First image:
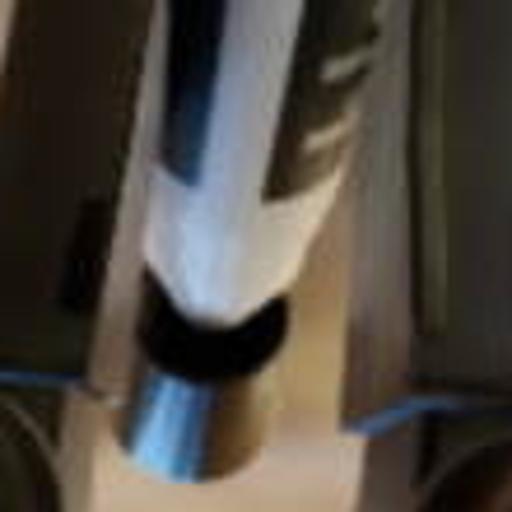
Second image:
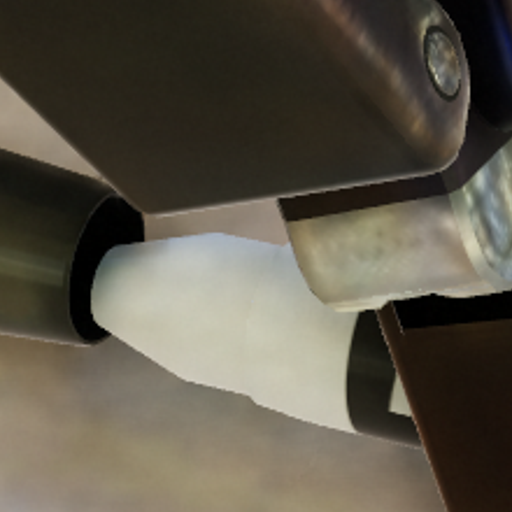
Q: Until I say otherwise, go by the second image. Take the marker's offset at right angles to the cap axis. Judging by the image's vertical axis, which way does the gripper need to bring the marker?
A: Up
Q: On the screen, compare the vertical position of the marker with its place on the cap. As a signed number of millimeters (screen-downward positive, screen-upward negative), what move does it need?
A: -1.6 mm
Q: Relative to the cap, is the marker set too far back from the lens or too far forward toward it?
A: Too far back from the lens, 0.9 mm.
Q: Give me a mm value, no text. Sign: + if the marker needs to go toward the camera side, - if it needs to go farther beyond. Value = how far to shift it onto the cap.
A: 0.9
